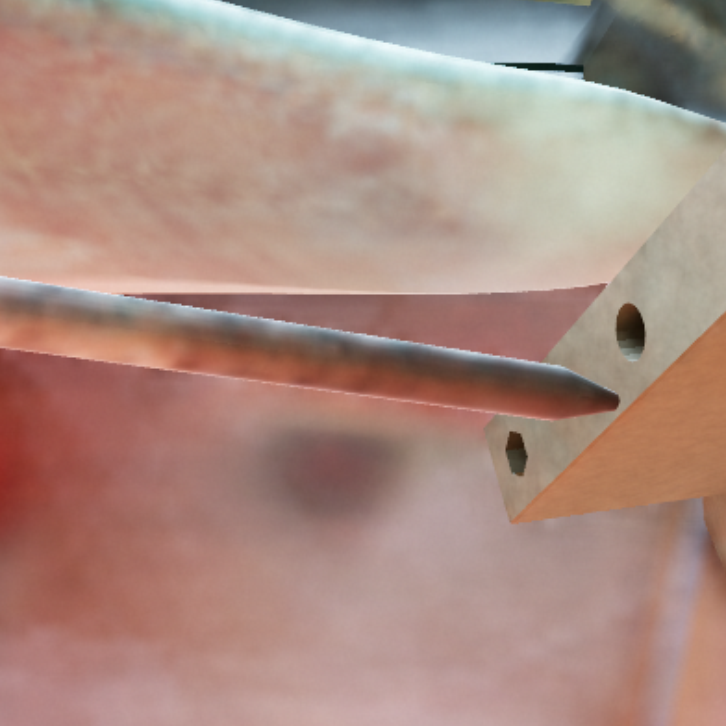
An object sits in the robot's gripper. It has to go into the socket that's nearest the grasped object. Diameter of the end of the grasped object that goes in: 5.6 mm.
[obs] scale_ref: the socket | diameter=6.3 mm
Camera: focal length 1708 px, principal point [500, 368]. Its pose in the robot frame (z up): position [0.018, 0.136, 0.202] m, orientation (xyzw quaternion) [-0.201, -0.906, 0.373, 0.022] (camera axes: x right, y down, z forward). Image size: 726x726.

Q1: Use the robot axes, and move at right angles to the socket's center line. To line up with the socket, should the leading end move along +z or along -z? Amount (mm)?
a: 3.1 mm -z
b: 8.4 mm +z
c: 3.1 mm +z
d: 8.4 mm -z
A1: c
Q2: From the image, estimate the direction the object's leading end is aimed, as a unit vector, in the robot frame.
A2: [-0.78, -0.04, -0.62]
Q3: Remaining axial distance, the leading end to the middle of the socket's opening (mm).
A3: 4.4 mm
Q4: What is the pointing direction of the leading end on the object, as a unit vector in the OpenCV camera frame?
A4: [0.77, 0.13, 0.62]
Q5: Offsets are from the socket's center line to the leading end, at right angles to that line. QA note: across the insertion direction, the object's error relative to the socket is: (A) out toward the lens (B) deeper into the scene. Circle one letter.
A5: A
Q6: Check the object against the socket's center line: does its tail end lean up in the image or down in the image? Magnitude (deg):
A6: 11.6° up
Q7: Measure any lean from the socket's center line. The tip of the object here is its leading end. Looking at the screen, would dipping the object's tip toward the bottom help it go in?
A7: No
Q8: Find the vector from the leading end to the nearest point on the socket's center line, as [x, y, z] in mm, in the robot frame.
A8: [-1.1, -6.9, 3.1]
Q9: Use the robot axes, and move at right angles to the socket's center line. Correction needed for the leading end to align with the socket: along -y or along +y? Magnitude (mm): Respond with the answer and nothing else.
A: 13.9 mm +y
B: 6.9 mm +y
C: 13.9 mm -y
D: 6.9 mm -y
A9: D
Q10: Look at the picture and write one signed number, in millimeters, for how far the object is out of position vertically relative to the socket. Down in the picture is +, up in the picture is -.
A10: +7.1 mm
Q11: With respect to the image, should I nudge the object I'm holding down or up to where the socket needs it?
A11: up
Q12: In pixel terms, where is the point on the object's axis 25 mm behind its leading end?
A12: [420, 371]
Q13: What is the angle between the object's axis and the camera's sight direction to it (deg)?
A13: 47.7
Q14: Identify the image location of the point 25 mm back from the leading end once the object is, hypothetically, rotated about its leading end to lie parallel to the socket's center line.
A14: [390, 427]
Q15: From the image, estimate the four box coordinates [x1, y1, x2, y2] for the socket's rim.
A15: [615, 303, 645, 361]
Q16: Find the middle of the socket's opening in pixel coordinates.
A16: [630, 332]
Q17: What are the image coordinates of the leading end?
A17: [613, 401]
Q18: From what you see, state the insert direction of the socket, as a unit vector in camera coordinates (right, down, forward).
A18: [0.90, -0.09, 0.43]
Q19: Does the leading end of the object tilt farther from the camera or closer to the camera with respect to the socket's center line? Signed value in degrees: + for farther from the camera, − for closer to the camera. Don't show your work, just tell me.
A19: +14.1
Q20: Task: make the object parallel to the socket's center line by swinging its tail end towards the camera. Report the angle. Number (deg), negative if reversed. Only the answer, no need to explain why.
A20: -14.1
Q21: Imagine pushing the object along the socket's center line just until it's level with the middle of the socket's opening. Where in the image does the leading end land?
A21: [650, 397]
